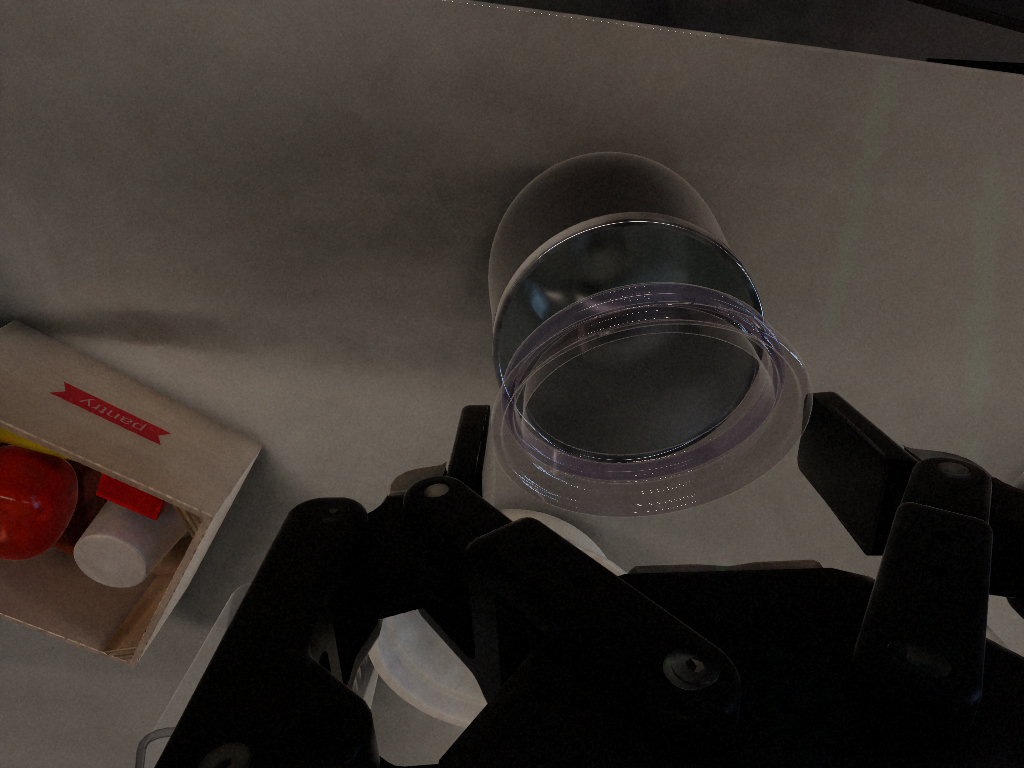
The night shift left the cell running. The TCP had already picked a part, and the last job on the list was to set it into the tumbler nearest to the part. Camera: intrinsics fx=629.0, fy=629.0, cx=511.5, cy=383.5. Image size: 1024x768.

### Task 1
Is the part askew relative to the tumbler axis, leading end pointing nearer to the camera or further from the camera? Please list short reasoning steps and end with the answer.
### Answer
If it were straight, the part would be seen about 30° from end-on
It's seen about 49° from end-on
Its rear end leans 49 - 30 = 19° further from the camera, so its leading end points nearer to the camera
=> nearer
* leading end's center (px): (637, 384)
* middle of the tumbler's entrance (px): (626, 354)
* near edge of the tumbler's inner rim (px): (591, 233)
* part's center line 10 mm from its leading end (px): (643, 413)
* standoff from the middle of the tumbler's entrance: 18.2 mm
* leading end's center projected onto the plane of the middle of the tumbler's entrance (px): (628, 354)
